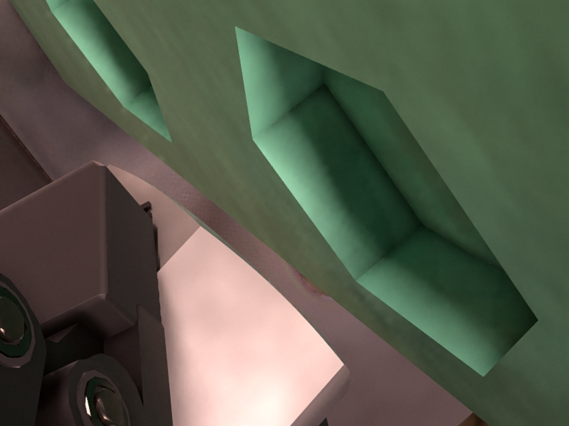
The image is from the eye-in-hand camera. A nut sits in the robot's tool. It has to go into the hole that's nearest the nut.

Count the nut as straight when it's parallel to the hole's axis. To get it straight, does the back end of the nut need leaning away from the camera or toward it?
Toward the camera

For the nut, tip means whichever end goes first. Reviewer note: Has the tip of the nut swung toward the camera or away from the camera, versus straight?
The tip has swung 1.9° toward the camera.

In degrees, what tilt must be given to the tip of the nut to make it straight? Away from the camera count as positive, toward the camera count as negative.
+1.9°

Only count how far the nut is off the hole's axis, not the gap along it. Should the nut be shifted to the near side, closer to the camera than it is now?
Yes

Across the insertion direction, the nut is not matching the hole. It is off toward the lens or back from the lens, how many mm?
Back from the lens, 13.1 mm.

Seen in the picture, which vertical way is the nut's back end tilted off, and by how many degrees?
Down, 8.3°

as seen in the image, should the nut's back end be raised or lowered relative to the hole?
it should be raised.

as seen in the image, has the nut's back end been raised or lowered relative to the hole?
it's been lowered.
